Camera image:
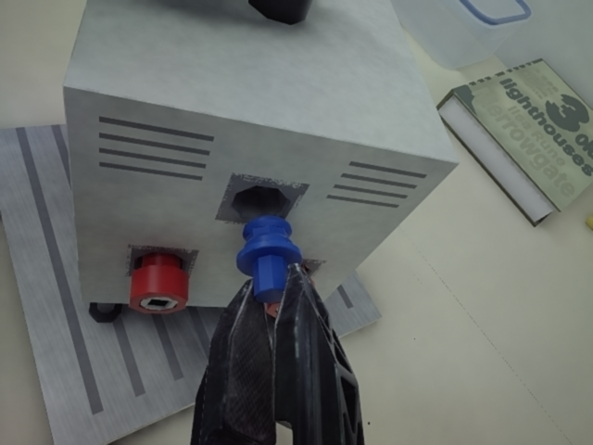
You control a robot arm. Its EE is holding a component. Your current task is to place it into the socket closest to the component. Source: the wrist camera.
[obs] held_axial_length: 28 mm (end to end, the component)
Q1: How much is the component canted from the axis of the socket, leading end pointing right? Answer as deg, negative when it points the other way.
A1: 1
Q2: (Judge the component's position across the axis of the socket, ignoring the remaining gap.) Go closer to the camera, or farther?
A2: Closer.
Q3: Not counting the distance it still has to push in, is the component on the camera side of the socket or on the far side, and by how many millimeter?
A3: On the far side, 9 mm.
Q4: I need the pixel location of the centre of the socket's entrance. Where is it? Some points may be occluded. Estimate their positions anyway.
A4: [259, 204]
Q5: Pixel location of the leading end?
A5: [266, 226]
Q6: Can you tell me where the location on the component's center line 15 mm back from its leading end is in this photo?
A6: [269, 262]
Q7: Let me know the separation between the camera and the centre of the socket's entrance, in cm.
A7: 15.1 cm
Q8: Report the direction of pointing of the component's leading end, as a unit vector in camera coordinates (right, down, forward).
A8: [-0.10, -0.82, 0.56]
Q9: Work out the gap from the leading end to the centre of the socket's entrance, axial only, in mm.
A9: 4
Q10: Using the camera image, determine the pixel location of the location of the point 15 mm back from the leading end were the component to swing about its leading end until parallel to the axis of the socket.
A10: [270, 262]
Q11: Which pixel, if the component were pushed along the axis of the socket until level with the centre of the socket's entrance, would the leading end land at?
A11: [266, 217]
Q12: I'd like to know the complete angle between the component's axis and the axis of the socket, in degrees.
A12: 1
